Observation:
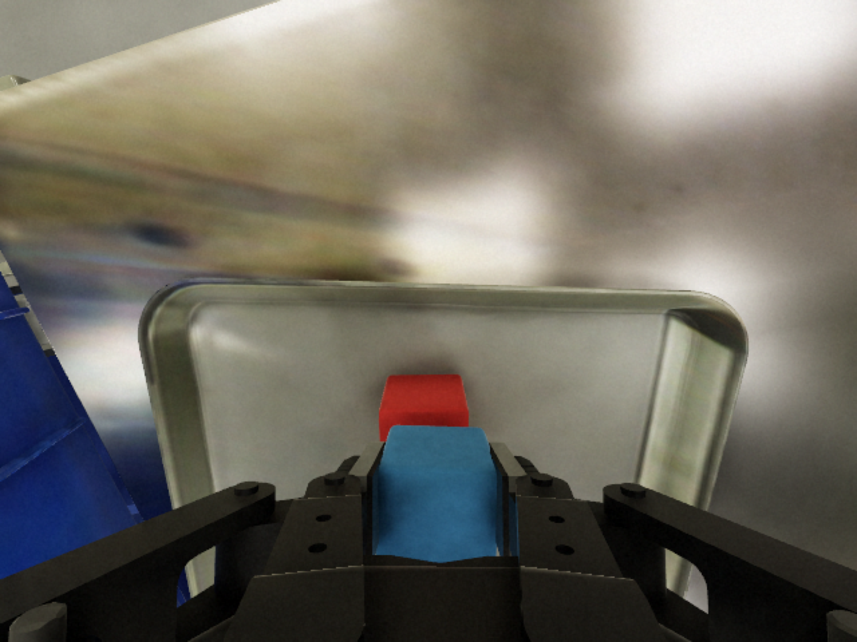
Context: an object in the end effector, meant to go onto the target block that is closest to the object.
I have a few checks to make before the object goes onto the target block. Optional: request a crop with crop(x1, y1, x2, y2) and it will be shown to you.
crop(330, 330, 610, 610)
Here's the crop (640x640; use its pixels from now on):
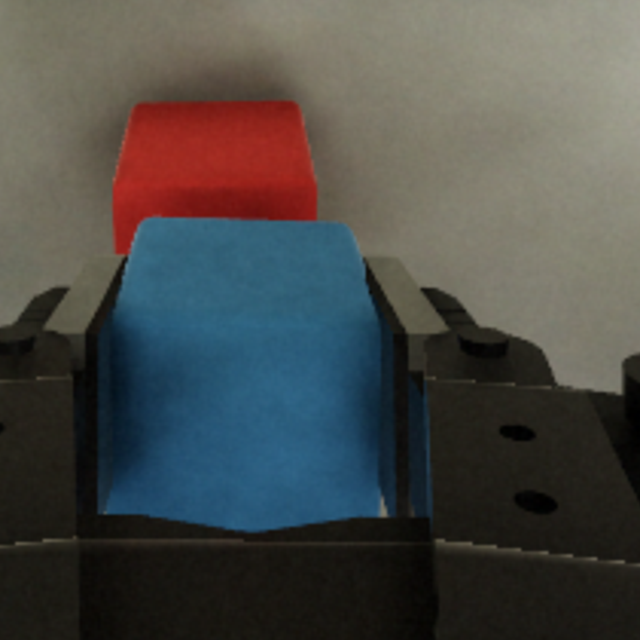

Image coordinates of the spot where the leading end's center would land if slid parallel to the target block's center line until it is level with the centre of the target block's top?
x=241, y=278

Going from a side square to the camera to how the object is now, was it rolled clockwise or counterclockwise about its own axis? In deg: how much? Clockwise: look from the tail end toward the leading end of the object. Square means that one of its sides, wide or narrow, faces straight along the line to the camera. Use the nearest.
clockwise, 2.0°

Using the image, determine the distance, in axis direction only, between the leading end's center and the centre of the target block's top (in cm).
1.34 cm

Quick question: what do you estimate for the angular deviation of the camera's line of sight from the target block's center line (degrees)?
35.4°

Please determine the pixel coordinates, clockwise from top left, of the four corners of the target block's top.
x=111, y=188, x=316, y=185, x=313, y=377, x=122, y=380

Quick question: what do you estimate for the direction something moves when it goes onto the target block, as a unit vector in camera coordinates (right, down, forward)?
[0.00, -0.28, 0.96]

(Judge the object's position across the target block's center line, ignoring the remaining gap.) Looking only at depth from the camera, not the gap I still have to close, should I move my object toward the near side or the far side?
Toward the far side.

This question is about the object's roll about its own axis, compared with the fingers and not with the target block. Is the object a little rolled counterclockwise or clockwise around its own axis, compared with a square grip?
clockwise

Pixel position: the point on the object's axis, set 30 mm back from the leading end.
x=243, y=446

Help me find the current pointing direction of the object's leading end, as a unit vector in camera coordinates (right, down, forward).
[0.01, -0.10, 0.99]

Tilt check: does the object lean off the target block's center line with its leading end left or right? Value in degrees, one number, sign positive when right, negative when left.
0.8

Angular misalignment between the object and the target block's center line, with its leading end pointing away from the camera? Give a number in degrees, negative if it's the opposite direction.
10.1

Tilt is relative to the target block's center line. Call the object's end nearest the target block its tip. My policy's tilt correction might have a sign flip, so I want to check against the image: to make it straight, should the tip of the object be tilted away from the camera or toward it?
The tip should be tilted toward the camera.

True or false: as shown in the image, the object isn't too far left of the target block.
True

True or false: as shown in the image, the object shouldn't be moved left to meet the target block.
False

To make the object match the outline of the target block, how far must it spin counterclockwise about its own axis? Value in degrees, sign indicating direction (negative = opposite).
2.1

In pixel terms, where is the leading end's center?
x=242, y=328

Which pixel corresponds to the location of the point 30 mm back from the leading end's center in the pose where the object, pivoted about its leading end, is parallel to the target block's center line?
x=247, y=483
